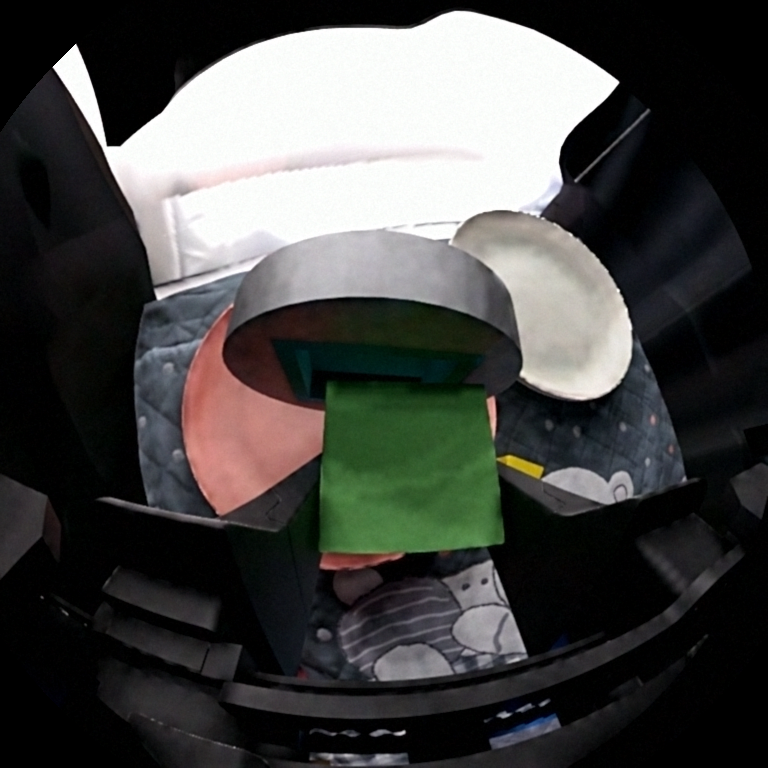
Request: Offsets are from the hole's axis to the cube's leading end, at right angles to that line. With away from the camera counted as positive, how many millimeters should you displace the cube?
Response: -4.6 mm
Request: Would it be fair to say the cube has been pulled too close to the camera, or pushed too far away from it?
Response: pushed
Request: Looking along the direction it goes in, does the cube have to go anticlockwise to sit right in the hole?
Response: No
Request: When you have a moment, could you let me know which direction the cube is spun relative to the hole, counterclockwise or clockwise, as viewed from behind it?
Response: Counterclockwise
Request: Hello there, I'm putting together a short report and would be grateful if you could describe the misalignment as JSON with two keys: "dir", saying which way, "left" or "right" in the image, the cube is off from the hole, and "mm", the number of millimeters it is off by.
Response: {"dir": "right", "mm": 10.5}
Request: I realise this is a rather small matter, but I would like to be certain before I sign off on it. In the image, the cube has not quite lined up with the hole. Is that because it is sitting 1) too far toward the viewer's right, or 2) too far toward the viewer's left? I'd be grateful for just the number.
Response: 1
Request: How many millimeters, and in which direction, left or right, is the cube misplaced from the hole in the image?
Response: 10.5 mm, right
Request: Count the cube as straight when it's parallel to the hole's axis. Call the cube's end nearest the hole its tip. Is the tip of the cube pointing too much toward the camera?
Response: No
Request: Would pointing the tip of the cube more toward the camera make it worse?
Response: No
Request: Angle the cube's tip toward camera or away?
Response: toward
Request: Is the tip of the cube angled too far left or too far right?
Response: Too far left
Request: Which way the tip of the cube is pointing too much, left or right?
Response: It points too much to the left.
